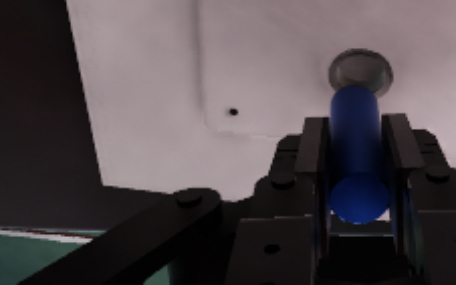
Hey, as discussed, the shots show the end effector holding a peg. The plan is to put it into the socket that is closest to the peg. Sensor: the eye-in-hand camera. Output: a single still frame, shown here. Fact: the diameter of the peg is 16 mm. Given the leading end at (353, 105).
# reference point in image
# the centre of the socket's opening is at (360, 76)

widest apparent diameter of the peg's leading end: 48 px
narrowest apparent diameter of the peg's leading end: 42 px
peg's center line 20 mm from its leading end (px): (355, 137)
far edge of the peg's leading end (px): (352, 126)
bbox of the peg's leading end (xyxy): [329, 84, 377, 126]
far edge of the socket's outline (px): (359, 95)
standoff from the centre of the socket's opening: 11 mm
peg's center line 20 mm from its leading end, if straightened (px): (350, 146)
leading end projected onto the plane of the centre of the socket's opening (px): (355, 87)
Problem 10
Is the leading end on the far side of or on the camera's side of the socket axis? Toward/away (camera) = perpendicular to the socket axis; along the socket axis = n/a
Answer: far side
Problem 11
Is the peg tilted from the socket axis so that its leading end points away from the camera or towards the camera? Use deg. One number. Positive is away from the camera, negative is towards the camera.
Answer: +10
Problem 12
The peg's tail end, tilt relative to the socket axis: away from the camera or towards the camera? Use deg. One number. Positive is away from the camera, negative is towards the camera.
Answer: -10
